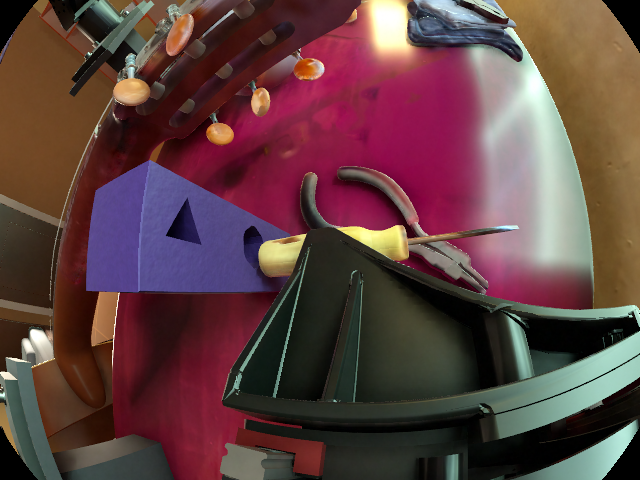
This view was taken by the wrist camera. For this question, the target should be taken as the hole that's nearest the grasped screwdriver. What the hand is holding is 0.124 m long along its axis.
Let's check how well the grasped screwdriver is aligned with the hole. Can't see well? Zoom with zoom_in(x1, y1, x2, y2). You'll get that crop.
zoom_in(230, 170, 430, 370)
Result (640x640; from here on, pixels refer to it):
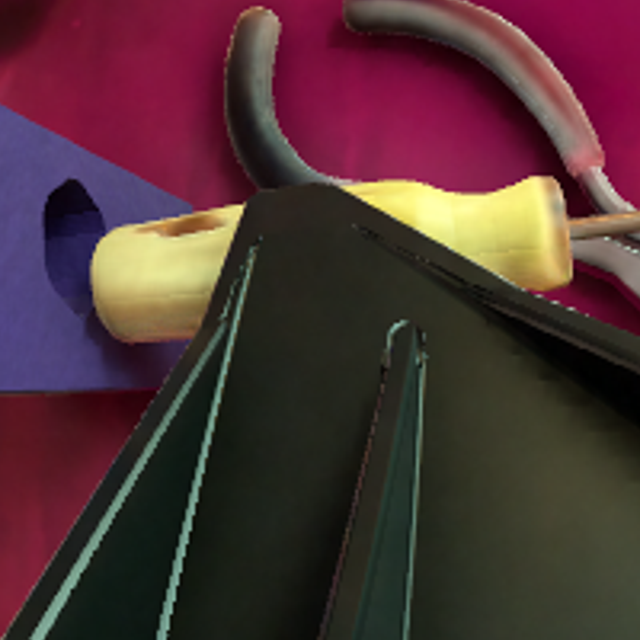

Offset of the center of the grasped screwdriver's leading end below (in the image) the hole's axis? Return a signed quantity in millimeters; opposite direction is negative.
7

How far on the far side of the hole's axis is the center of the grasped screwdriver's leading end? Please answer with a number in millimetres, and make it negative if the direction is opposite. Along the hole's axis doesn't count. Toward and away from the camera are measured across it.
4

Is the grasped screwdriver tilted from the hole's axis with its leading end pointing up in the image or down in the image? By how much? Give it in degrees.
Down, 0.4 deg

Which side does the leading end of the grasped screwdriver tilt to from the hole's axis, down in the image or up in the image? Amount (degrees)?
Down, 0.4 deg

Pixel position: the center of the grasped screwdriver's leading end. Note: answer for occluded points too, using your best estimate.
(113, 286)

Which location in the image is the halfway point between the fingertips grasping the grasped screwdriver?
(367, 240)

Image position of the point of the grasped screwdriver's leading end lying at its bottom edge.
(121, 341)

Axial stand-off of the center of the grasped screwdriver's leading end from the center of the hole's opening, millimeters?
3 mm

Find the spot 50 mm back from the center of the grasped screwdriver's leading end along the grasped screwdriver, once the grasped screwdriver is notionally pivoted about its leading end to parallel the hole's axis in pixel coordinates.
(444, 249)

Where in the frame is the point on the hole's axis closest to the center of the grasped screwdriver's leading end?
(97, 244)

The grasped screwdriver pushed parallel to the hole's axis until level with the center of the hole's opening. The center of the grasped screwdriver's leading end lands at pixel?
(94, 288)
